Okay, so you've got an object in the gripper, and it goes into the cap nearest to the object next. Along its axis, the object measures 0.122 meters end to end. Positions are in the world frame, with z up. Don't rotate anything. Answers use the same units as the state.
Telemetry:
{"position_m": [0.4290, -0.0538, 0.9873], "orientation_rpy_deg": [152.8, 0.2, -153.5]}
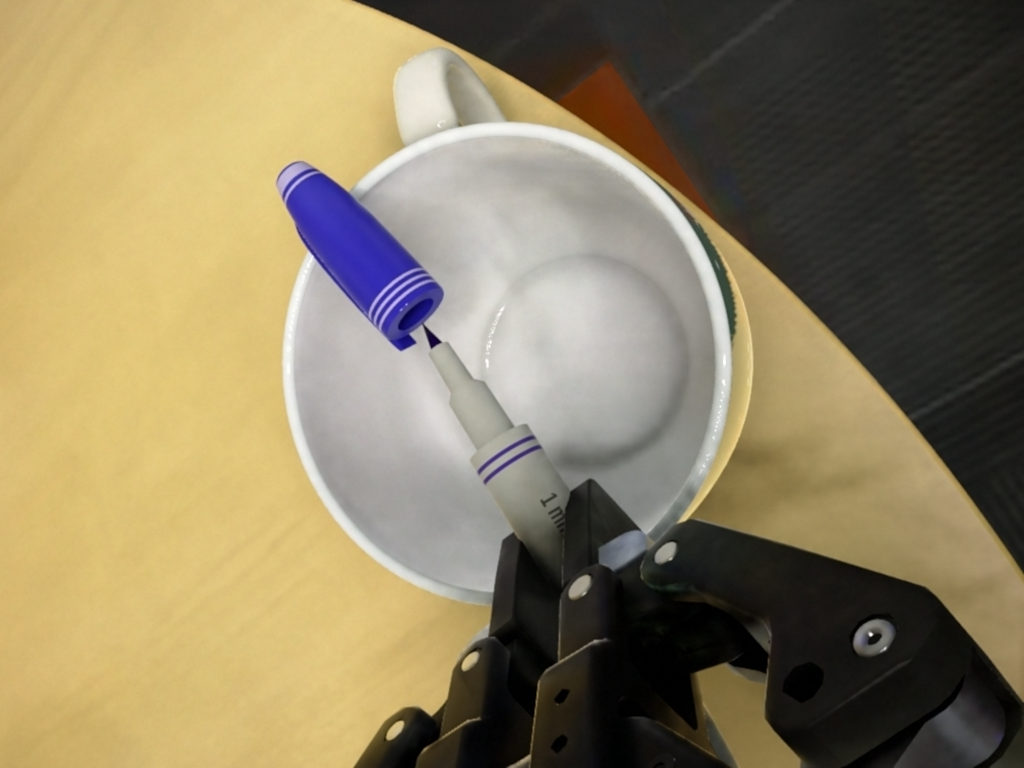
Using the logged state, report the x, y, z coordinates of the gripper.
[0.4290, -0.0538, 0.9873]
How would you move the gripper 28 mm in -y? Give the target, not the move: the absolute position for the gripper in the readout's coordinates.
[0.4290, -0.0818, 0.9873]
